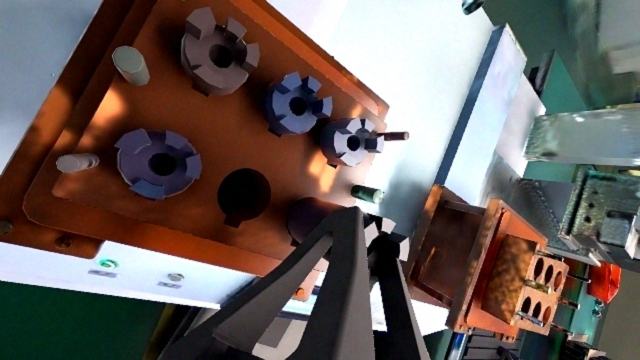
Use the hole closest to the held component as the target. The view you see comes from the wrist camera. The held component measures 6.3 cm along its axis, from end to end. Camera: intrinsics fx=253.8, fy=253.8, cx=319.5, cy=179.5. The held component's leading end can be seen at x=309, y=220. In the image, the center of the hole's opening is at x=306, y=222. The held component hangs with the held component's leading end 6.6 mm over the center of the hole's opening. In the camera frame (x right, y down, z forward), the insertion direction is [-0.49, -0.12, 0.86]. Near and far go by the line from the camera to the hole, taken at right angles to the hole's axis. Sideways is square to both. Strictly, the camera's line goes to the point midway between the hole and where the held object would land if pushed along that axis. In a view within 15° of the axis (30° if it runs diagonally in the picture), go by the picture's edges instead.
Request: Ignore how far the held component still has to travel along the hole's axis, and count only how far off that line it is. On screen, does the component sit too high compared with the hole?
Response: Yes
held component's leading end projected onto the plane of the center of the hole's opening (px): x=304, y=217
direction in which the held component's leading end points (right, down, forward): [-0.50, -0.08, 0.86]
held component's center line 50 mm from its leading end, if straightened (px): x=361, y=249
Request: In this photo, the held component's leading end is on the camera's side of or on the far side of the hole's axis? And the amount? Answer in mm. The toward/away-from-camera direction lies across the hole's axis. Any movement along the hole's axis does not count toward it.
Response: camera's side, 3.5 mm
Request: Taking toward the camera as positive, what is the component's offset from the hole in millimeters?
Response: 3.5 mm
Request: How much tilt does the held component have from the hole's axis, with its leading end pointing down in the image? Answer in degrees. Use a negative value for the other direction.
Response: 2
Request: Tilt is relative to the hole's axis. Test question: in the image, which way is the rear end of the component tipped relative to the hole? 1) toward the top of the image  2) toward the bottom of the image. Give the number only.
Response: 1
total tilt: 3 degrees
